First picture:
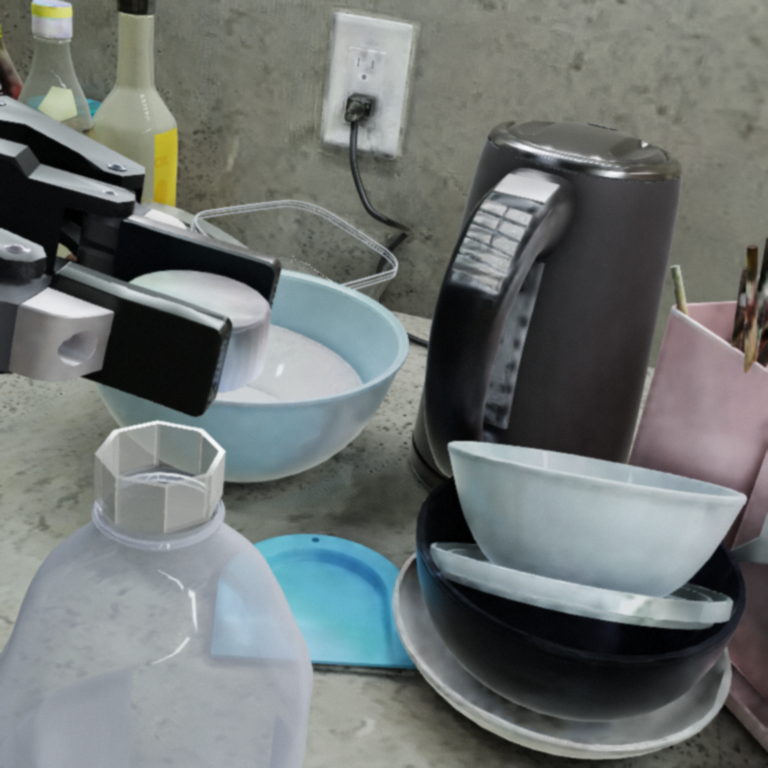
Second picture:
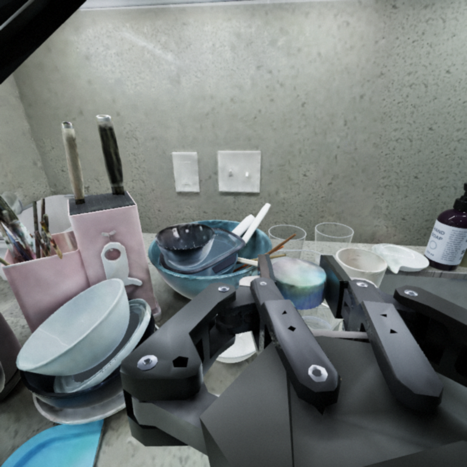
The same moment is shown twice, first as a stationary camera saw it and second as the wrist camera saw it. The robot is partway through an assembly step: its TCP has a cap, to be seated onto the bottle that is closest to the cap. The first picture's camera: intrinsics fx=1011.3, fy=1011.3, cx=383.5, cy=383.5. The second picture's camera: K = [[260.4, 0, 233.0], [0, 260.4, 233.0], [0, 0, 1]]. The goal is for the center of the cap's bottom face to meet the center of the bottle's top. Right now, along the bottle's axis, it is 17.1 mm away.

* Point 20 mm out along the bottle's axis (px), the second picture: [320, 289]

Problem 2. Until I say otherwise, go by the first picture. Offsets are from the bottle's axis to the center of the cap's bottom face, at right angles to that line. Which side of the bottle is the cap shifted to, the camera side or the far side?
The far side, 13.6 mm.
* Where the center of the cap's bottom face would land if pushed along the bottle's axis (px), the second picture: [293, 313]
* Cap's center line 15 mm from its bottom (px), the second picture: [298, 271]
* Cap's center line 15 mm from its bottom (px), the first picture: [196, 298]

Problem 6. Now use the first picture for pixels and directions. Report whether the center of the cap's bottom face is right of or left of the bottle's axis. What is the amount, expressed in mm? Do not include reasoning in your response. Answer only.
Right, 5.4 mm

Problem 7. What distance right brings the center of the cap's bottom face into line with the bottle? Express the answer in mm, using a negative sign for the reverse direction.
-5.4
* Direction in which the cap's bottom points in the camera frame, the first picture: [-0.18, 0.87, 0.46]
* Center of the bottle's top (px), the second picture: [316, 314]
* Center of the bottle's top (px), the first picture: [161, 452]
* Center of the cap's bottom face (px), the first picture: [189, 358]
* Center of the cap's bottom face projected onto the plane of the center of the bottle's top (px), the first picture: [186, 423]
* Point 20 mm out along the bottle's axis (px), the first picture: [164, 373]
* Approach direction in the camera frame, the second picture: [0.01, 0.90, 0.43]
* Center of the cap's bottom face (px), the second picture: [295, 292]

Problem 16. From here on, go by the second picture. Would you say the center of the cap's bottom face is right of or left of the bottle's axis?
Left

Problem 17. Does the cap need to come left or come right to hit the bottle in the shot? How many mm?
Right, 14.2 mm
